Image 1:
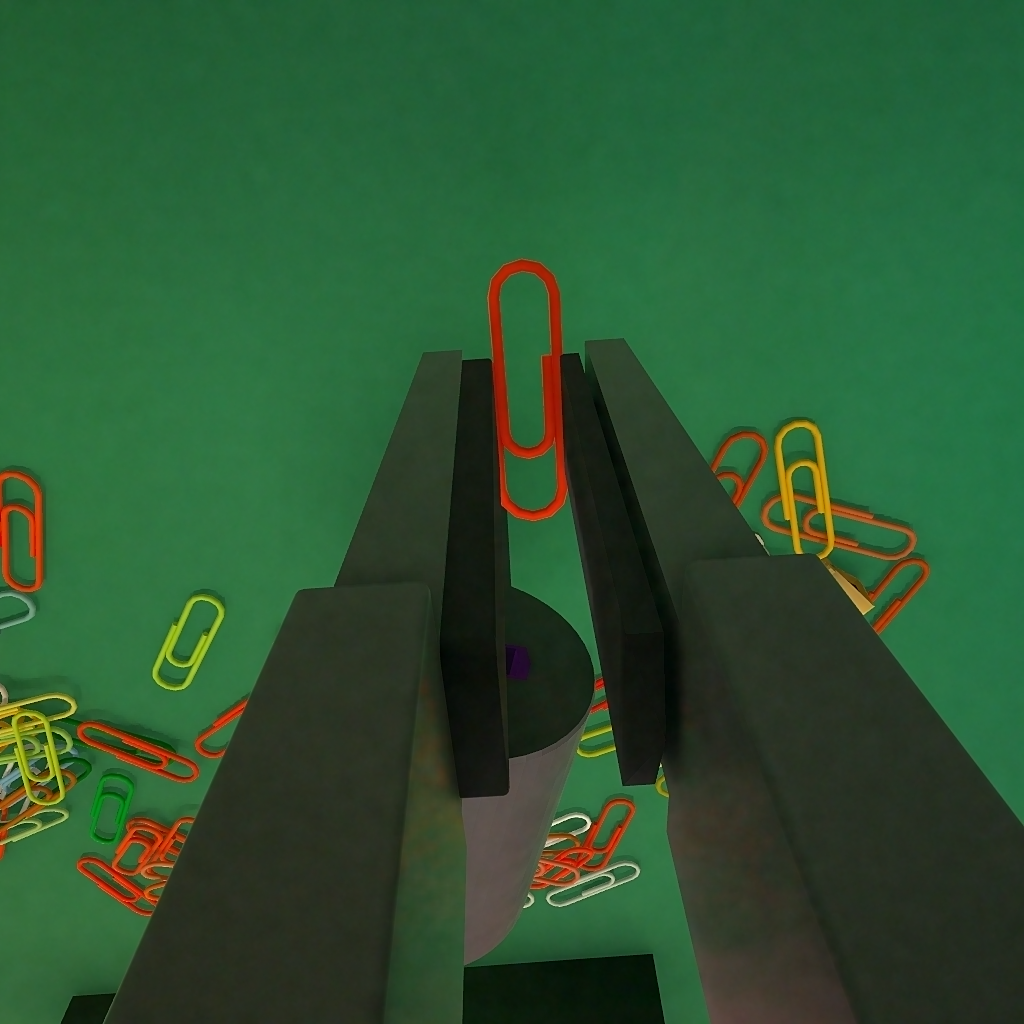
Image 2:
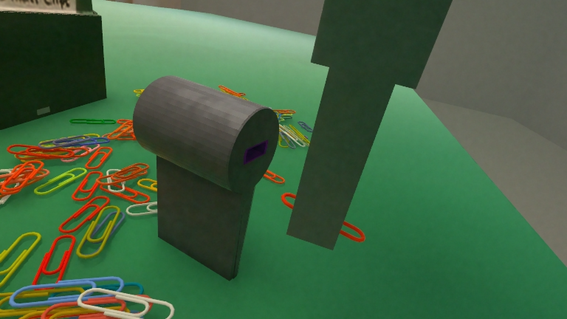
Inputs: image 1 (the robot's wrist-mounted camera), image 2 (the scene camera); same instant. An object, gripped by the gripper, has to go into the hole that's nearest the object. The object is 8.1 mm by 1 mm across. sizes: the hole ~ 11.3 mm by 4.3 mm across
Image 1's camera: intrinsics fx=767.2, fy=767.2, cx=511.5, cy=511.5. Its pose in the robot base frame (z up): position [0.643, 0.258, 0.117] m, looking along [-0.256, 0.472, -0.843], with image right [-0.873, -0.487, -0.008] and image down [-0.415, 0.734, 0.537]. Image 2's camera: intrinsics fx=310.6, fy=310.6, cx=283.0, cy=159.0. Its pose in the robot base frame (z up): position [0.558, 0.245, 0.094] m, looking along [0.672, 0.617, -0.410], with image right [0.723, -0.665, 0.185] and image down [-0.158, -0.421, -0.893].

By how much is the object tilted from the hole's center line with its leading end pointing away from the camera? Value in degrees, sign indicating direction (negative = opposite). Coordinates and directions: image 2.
-19

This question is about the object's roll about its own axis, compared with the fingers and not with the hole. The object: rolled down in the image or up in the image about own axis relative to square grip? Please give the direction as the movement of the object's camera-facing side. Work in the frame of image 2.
Up

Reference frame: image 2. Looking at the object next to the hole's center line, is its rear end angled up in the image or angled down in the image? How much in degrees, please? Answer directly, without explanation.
Down, 3°

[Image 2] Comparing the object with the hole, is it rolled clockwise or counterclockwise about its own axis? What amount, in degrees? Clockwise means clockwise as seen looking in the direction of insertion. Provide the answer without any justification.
Clockwise, 6°
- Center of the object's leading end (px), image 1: (534, 520)
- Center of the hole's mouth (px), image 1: (469, 655)
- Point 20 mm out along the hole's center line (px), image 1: (500, 504)
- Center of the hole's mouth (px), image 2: (256, 151)
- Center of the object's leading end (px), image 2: (281, 195)
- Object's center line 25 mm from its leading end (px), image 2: (356, 233)
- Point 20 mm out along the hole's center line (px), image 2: (312, 174)
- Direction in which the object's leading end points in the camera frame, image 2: [-0.89, -0.44, 0.06]
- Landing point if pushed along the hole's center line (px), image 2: (244, 178)
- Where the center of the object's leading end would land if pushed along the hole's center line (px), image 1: (511, 614)
